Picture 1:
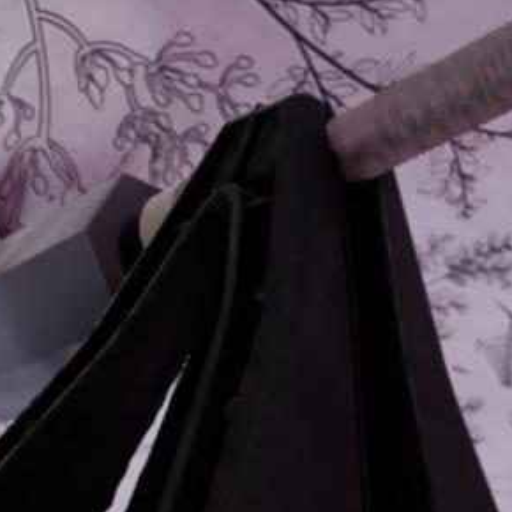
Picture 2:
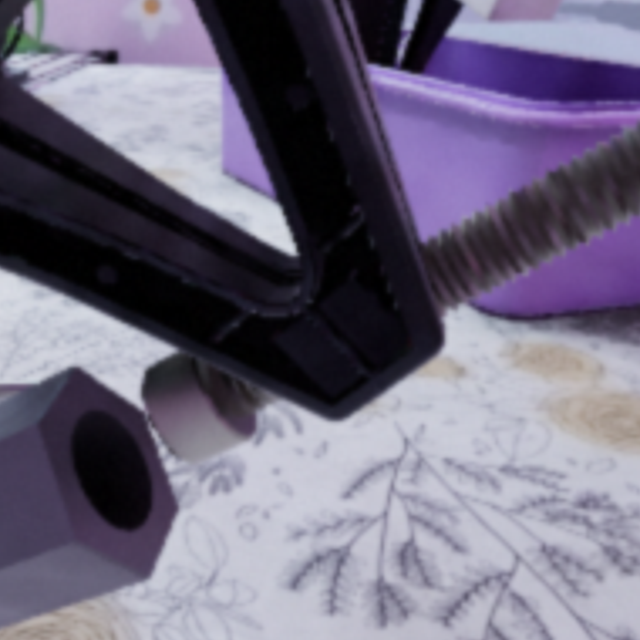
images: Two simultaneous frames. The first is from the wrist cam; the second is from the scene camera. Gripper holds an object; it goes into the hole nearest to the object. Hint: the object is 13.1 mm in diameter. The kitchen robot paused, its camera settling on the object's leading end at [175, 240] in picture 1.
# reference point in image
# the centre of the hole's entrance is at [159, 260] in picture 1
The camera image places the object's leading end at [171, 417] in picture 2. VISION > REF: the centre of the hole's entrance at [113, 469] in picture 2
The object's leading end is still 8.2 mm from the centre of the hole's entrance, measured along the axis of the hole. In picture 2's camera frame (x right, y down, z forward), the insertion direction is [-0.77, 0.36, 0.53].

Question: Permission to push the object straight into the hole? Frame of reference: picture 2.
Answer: No. Tilt the object's rear end 4° toward the bottom of the picture and 4° to the near side, pivoting on its leading end. Shift the object 3.0 mm toward the bottom of the picture and 3.6 mm to the near side. Then guide it straight in.
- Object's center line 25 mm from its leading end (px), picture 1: [303, 173]
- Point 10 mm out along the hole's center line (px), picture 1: [208, 236]
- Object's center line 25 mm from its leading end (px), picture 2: [359, 317]
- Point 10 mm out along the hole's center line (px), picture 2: [180, 441]
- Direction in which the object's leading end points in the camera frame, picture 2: [-0.77, 0.43, 0.47]
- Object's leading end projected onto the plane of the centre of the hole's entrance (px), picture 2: [118, 440]
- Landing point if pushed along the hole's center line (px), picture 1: [135, 259]
